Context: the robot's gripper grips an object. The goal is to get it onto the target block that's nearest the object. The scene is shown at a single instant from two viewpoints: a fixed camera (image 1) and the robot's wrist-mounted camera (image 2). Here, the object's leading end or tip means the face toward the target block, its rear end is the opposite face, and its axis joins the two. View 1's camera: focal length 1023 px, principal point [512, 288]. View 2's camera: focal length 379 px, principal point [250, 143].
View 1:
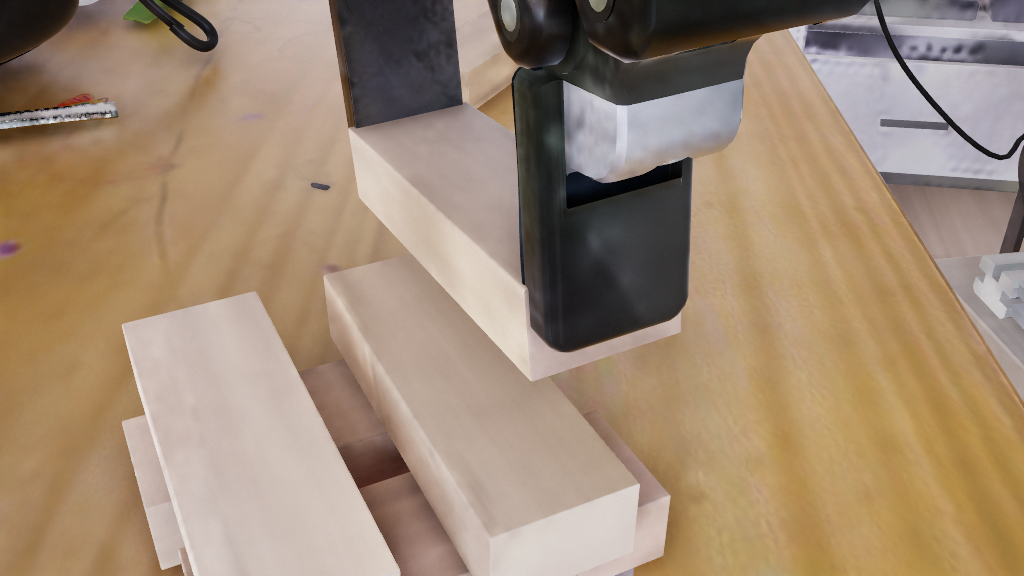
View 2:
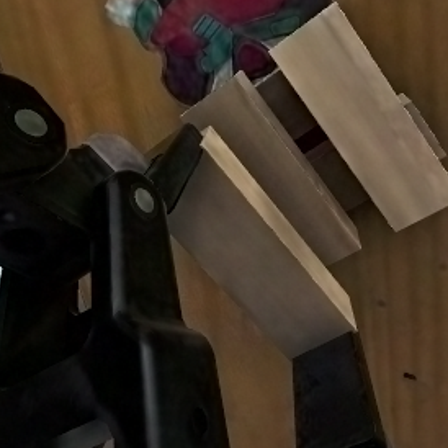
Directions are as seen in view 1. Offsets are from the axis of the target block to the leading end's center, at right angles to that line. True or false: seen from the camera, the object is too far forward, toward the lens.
False

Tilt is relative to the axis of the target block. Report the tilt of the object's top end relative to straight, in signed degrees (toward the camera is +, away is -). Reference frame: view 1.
-5°

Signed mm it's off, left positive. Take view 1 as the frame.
-6.5 mm

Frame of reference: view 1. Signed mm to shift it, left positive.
6.5 mm

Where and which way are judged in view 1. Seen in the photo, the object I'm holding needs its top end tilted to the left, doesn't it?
No

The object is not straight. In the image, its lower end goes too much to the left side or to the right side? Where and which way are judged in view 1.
right
